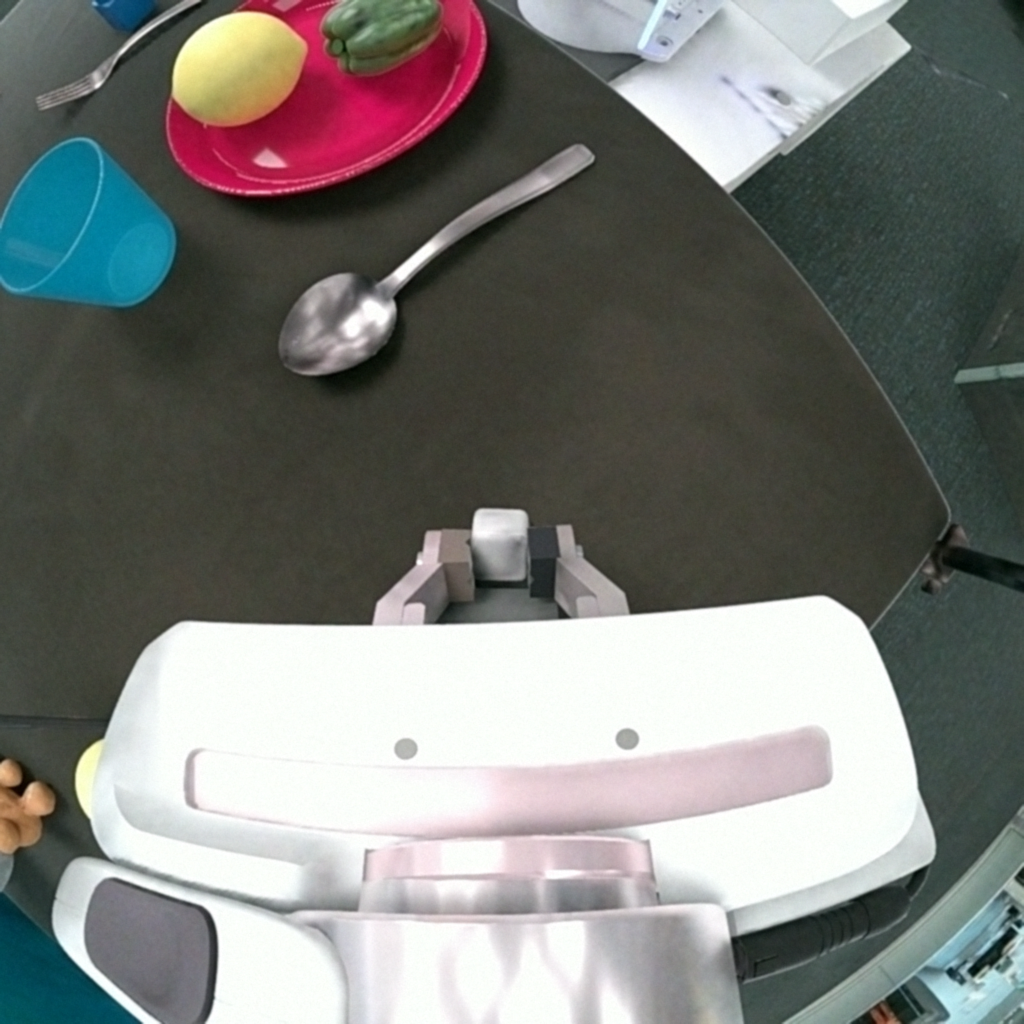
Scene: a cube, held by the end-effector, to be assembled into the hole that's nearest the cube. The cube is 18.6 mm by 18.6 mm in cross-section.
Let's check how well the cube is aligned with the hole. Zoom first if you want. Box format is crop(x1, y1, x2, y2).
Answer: crop(410, 490, 560, 640)
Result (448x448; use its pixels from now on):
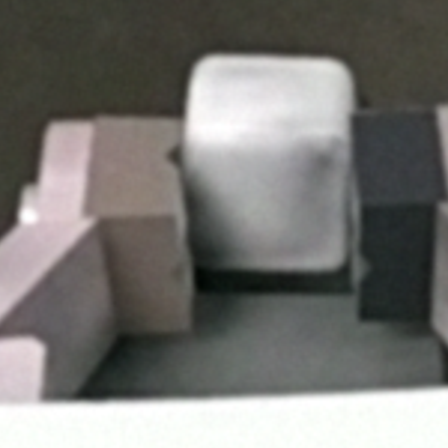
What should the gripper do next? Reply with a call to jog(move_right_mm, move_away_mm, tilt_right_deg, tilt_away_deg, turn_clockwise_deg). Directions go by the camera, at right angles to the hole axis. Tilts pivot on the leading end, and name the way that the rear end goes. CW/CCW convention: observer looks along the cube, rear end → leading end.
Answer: jog(1.8, 4.4, 0, -10, -2)
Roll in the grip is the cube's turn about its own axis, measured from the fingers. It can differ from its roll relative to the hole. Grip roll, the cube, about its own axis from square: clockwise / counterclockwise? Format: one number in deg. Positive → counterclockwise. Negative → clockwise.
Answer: -1.4
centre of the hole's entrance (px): (282, 223)
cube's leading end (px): (267, 229)
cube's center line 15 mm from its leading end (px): (270, 119)
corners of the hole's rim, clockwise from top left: (187, 155), (374, 158), (386, 296), (180, 293)
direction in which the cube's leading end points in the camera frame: [-0.04, 0.88, 0.48]
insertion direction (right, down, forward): [-0.05, 0.78, 0.62]
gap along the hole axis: 3.2 mm
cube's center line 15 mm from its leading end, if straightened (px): (271, 133)
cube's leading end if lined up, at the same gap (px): (283, 204)
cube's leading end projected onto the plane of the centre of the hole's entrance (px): (266, 248)
